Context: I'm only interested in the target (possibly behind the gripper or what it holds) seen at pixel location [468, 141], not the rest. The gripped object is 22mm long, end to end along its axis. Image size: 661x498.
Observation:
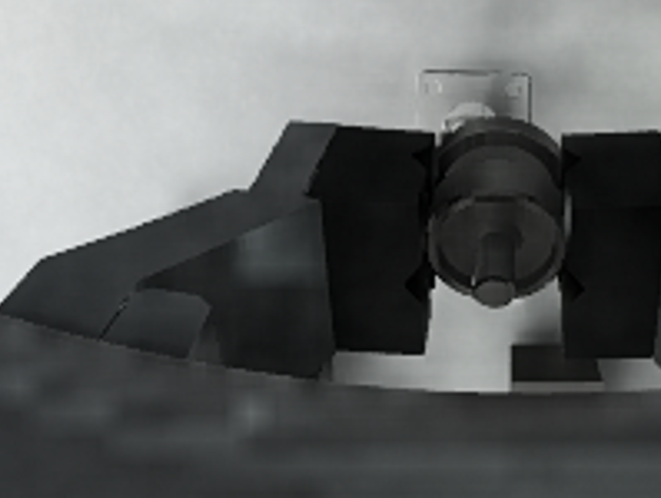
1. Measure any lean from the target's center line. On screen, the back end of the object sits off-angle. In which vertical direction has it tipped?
Down

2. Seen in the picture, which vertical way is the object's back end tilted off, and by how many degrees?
Down, 19.6°

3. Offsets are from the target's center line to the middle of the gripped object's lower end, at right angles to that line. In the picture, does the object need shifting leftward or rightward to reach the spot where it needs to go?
It needs shifting leftward.

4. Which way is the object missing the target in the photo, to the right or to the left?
It's missing it to the right.
